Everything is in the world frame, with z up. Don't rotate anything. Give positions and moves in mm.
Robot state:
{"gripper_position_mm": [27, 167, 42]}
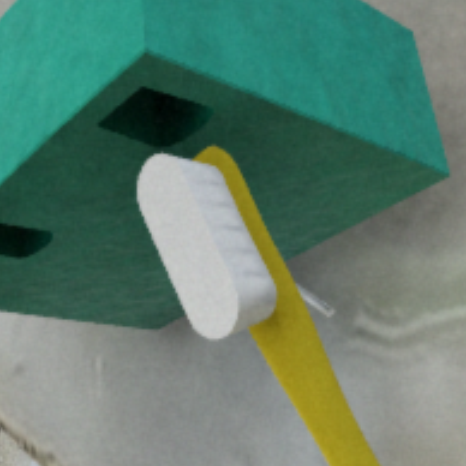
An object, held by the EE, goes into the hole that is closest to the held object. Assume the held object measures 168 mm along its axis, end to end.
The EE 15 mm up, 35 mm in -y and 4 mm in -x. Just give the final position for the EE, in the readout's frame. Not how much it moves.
[23, 132, 57]
